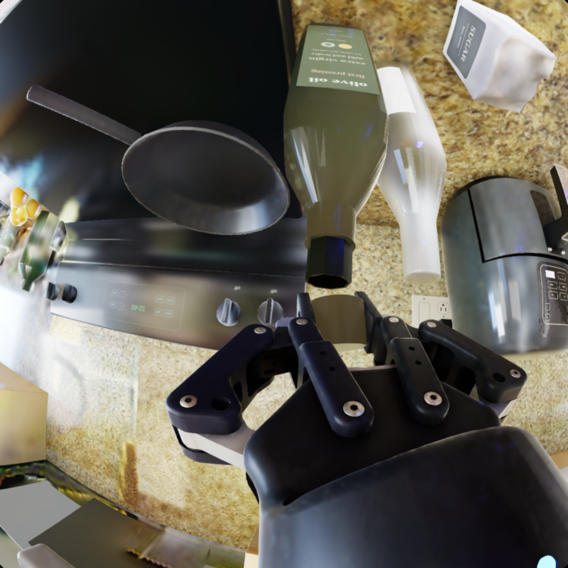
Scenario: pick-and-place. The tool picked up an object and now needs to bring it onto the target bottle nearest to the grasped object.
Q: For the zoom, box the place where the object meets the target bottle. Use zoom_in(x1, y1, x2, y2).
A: zoom_in(270, 220, 410, 360)
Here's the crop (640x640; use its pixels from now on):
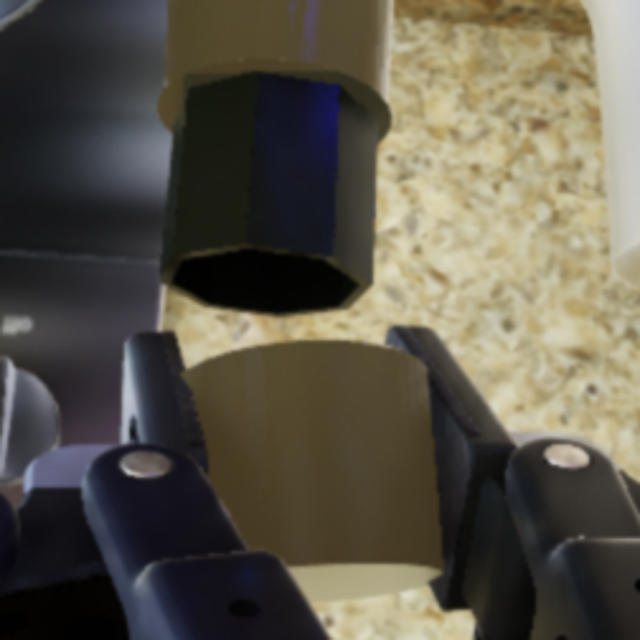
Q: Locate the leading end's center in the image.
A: (298, 381)
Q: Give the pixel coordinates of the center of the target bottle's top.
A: (263, 283)
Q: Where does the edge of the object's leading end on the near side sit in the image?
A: (302, 338)
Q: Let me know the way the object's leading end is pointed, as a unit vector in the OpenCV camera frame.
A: [-0.01, -0.93, 0.37]
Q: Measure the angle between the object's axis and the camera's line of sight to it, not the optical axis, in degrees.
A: 73°
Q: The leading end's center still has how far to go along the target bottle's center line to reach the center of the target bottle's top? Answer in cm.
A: 1.07 cm
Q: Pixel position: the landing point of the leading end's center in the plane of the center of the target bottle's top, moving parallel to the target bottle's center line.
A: (303, 298)
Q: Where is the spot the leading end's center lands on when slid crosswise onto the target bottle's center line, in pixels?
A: (257, 367)
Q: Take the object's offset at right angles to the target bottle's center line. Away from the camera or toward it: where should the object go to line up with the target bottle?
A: Toward it
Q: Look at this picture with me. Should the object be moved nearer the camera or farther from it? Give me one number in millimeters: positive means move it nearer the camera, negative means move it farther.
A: +4.8 mm
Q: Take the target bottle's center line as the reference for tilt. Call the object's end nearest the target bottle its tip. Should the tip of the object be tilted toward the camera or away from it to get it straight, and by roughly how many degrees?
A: Toward the camera, 3°
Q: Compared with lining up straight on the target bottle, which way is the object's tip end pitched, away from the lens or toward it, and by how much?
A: Away from the lens, 3°
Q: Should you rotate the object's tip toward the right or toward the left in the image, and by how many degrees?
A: Toward the right, 8°
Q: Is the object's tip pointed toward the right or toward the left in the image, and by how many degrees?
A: Toward the left, 8°
